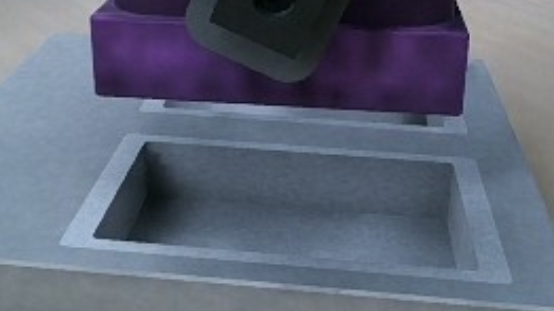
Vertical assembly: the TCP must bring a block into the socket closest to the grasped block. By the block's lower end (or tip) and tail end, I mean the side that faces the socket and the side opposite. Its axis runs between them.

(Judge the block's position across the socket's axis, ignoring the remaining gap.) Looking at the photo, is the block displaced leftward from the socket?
Yes

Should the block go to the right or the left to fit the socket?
It should go to the right.

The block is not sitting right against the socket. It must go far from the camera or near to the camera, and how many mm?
Near to the camera, by 7.7 mm.

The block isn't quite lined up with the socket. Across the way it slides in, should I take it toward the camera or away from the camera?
toward

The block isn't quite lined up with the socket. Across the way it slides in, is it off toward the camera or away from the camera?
away
